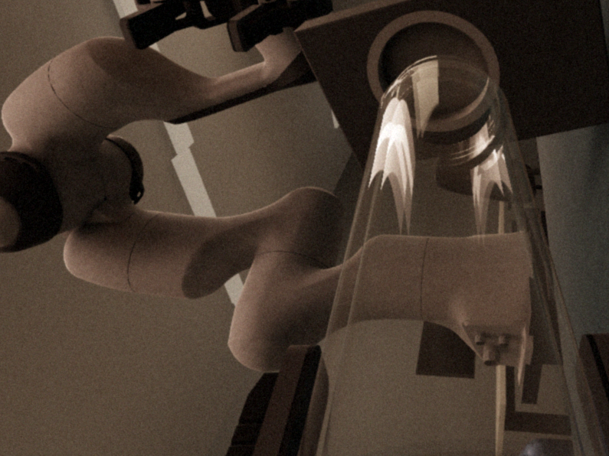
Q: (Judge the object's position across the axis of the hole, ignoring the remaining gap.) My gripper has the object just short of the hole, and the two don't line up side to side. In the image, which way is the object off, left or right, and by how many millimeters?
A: Right, 9.5 mm
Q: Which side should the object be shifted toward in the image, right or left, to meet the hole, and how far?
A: Left, 9.5 mm
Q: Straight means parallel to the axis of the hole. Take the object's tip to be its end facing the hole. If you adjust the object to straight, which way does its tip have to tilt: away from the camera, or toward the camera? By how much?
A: Toward the camera, 3 degrees
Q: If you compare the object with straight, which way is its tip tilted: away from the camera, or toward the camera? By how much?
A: Away from the camera, 3 degrees
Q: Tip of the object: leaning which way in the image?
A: Left
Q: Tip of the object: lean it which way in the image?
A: Right
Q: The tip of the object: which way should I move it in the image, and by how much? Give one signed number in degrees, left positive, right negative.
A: -6°
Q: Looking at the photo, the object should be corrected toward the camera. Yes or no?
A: Yes
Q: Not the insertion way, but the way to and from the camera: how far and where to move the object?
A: 12.4 mm closer to the camera
